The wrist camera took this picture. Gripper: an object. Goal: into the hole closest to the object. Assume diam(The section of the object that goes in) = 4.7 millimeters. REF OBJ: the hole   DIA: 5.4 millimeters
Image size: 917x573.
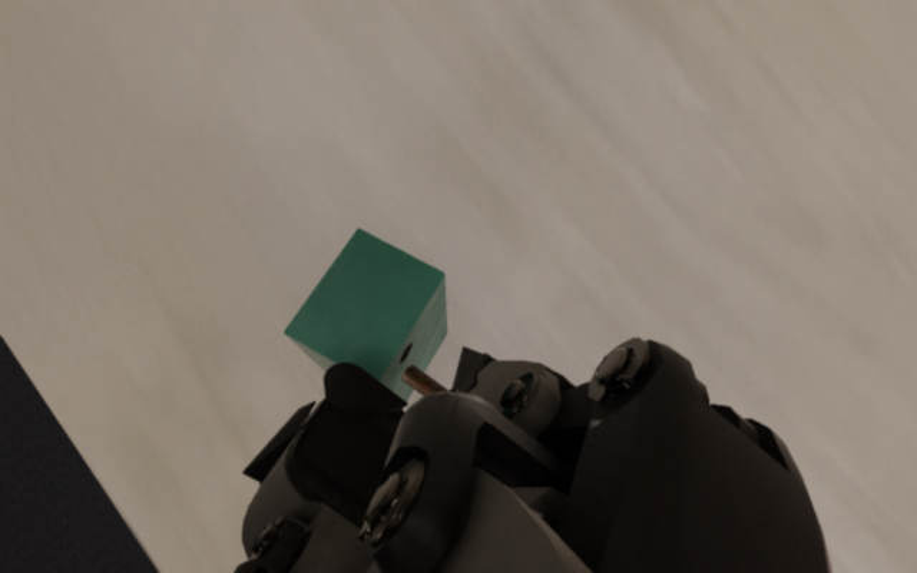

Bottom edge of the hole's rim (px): (400, 362)
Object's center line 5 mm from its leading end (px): (421, 382)
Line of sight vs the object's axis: 76°
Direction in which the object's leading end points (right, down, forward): [-0.81, -0.53, 0.25]
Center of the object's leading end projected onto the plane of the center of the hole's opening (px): (397, 366)
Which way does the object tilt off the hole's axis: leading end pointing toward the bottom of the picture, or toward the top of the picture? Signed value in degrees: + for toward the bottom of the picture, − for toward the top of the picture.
-6
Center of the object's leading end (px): (406, 371)
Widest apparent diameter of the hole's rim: 21 px
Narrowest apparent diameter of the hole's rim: 4 px
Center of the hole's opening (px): (406, 353)
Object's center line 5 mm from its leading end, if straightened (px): (423, 381)
